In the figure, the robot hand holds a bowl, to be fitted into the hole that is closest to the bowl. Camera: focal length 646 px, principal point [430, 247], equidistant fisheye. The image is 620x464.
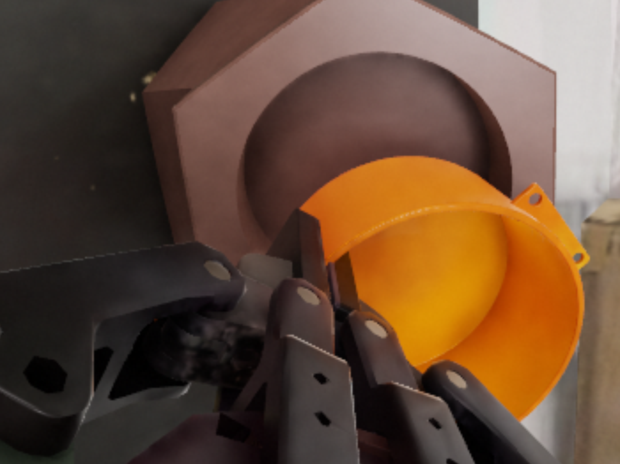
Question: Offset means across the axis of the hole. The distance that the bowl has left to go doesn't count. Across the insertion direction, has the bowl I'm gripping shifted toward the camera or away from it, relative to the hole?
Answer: It has shifted away from the camera.
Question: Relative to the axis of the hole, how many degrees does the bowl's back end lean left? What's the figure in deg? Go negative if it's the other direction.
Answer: -6
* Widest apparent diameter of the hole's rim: 278 px
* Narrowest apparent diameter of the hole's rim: 261 px
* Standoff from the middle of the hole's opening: 8 mm
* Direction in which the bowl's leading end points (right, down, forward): [-0.31, -0.46, 0.83]
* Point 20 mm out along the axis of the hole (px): [384, 215]
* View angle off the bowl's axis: 34°
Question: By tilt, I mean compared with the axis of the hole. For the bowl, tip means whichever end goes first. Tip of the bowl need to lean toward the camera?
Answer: No
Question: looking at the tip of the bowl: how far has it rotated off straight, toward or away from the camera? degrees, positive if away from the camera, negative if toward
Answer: -7°
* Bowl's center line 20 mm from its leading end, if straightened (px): [404, 303]
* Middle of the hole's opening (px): [377, 193]
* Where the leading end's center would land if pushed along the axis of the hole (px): [391, 262]
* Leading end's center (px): [394, 273]
